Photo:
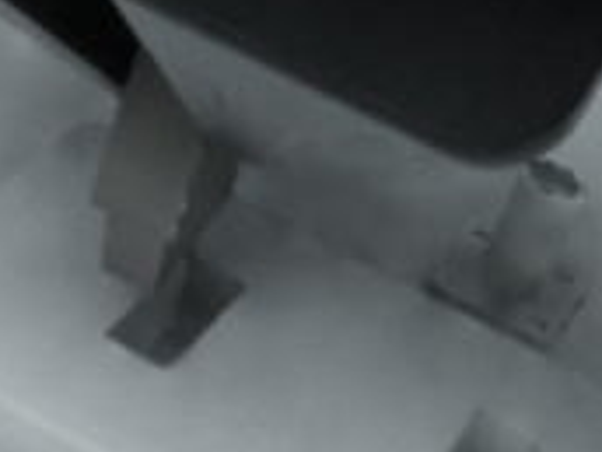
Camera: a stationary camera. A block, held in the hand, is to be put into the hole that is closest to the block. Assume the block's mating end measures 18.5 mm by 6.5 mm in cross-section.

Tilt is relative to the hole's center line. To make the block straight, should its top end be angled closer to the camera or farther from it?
It should be angled farther from the camera.
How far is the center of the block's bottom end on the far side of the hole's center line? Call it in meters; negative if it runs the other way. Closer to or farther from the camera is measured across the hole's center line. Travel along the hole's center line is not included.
0.0053
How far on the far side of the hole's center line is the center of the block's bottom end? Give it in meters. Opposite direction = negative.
0.0053
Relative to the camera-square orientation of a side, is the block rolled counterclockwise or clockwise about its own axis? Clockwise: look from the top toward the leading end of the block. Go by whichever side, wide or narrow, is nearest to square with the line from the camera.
Clockwise
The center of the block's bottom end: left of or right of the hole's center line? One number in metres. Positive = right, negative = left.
-0.0035
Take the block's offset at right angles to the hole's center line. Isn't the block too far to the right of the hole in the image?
No
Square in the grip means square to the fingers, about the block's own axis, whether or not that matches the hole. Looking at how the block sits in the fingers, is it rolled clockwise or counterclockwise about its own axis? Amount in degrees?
Counterclockwise, 2°
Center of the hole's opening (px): (179, 309)
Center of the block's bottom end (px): (168, 229)
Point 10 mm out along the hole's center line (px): (203, 232)
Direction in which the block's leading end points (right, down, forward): [-0.15, 0.57, 0.80]
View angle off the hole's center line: 54°
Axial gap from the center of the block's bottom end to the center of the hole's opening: 0.0056 m
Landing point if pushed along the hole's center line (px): (155, 271)
